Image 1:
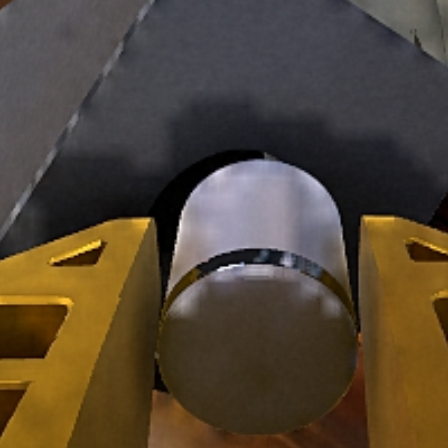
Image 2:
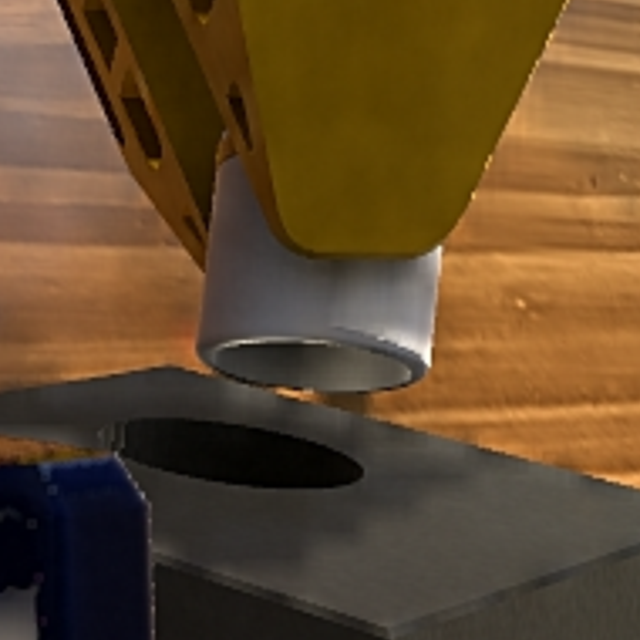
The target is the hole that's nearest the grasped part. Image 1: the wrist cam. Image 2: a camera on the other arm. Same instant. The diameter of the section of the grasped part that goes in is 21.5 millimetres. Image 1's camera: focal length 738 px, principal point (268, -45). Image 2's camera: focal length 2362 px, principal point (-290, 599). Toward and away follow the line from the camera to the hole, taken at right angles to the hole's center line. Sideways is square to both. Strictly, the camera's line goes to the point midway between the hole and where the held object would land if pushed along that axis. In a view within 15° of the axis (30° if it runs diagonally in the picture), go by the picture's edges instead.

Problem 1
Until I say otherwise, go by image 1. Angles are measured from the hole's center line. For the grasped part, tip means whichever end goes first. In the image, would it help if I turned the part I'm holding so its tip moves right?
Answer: No

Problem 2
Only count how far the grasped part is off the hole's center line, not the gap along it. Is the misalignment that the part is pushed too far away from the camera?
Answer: No

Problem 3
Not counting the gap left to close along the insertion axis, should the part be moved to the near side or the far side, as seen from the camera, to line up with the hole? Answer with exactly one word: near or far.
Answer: far
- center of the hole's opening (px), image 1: (224, 228)
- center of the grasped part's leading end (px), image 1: (260, 227)
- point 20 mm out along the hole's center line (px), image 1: (284, 320)
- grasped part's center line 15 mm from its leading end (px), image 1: (258, 310)
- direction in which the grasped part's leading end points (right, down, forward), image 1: [0.00, -0.28, 0.96]
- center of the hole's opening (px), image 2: (229, 452)
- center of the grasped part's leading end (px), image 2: (310, 367)
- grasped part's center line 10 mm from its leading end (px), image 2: (321, 265)
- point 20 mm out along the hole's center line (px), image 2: (264, 247)
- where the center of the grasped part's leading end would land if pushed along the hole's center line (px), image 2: (292, 463)
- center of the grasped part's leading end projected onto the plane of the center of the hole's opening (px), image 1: (233, 191)

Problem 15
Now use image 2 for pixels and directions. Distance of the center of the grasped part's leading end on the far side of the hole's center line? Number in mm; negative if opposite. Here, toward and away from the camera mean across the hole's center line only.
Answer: -0.9

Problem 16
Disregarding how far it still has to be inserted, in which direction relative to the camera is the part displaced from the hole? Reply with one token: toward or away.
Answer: toward
